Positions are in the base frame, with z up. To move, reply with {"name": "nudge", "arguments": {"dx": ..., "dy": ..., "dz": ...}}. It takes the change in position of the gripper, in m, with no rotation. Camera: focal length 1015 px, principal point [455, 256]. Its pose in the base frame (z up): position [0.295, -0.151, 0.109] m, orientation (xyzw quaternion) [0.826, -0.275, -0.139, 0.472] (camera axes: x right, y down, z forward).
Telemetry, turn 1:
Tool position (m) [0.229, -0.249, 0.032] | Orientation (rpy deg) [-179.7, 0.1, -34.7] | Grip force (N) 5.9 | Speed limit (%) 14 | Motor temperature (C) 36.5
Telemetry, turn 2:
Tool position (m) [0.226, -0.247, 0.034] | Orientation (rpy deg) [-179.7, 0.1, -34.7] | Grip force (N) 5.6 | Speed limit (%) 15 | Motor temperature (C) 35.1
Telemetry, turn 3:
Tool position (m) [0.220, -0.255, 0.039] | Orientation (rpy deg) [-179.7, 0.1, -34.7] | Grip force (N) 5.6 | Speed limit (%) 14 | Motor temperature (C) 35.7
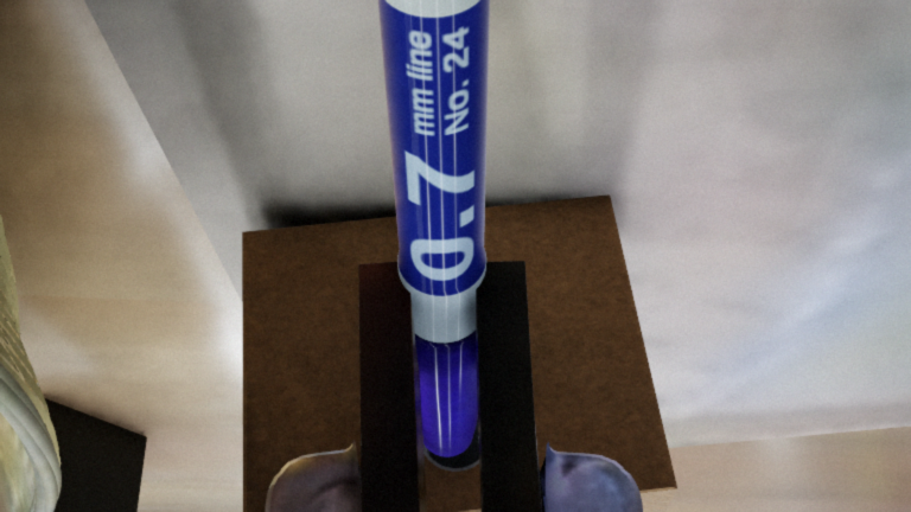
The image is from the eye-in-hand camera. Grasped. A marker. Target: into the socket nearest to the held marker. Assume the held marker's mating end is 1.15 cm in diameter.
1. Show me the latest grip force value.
5.6 N
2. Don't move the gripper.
{"name": "nudge", "arguments": {"dx": 0.000, "dy": 0.000, "dz": 0.000}}
